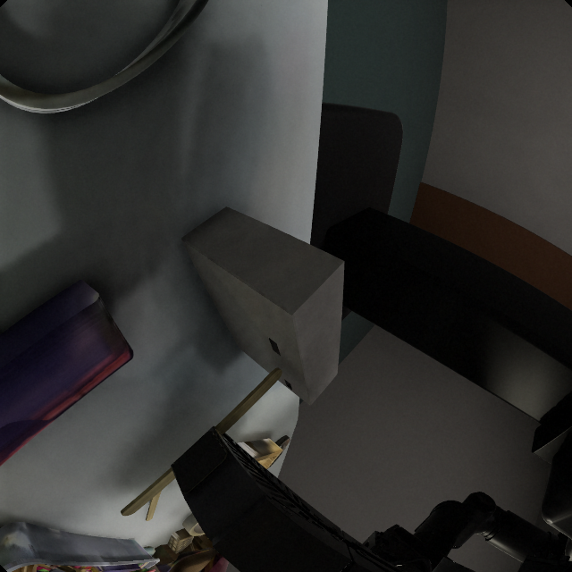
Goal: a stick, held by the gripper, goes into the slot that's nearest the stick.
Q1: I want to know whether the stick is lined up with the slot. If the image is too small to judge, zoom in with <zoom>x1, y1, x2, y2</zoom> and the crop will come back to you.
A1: <zoom>220, 310, 330, 420</zoom>
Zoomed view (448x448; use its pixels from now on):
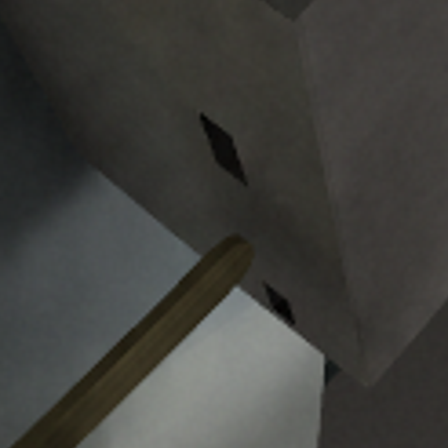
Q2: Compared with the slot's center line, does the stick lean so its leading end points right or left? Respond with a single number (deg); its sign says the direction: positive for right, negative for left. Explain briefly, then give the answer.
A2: Leading end at (248, 243)
30 mm back along its center line: (66, 426)
If it were straight, that would be at (67, 427)
The difference has a component of 2.2 px left
At about 8.94 px/mm, that's 2.2 / 8.94 = 0.2 mm
Its tail end leans asin(0.2 / 30) = 0° that way
So: 0
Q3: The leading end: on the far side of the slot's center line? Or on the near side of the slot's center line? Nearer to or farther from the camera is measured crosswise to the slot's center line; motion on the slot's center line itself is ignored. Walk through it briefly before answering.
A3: Leading end at (248, 243), slot at (223, 150)
Gap along the axis ≈ 4.4 mm
Pushed straight in, it lands at (273, 216)
Its miss has a component of 14.3 px to the far side
Scale that way ≈ 2.04 px/mm
Offset = 14.3 / 2.04 = 7.0 mm
So: Far side
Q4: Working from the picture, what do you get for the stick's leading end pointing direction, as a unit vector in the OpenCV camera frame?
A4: [0.67, -0.62, 0.41]
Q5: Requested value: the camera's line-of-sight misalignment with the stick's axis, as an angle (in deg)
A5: 79 degrees
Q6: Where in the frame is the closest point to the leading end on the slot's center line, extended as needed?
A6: (196, 178)
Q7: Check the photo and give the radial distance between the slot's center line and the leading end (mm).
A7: 11.7 mm
